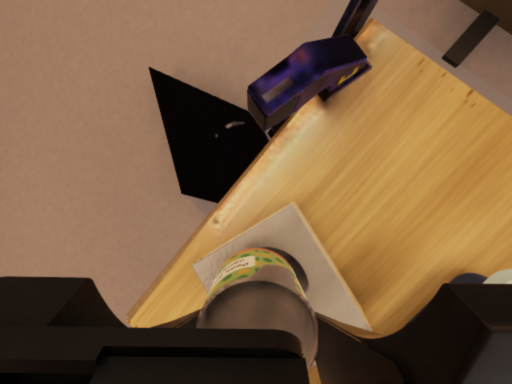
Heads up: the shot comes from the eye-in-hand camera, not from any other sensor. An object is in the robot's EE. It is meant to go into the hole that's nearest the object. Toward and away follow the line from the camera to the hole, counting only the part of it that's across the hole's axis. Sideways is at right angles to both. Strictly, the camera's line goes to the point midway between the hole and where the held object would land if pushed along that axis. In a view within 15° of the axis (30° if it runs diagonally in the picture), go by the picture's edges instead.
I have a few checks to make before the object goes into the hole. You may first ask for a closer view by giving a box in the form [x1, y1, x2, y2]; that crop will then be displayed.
[190, 210, 340, 360]
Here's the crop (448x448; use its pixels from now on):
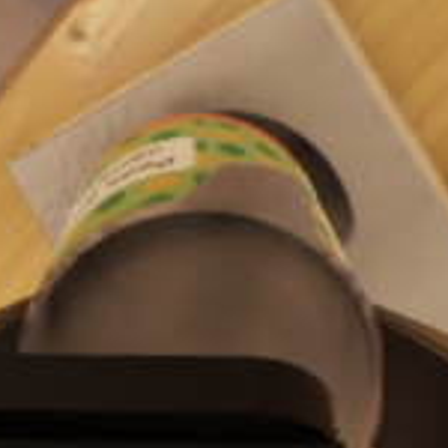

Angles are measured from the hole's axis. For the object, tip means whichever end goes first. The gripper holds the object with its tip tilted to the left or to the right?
The tip is tilted to the left.

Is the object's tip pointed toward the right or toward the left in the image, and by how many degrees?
Toward the left, 11.5°
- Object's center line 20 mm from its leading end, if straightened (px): [179, 271]
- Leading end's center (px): [196, 235]
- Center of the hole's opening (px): [231, 232]
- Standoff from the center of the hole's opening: 15.7 mm
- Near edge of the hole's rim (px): [278, 121]
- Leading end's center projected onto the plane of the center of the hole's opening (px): [208, 212]

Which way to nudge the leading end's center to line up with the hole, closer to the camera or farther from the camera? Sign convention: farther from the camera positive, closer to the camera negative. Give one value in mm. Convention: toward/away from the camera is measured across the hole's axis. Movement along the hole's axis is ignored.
+1.9
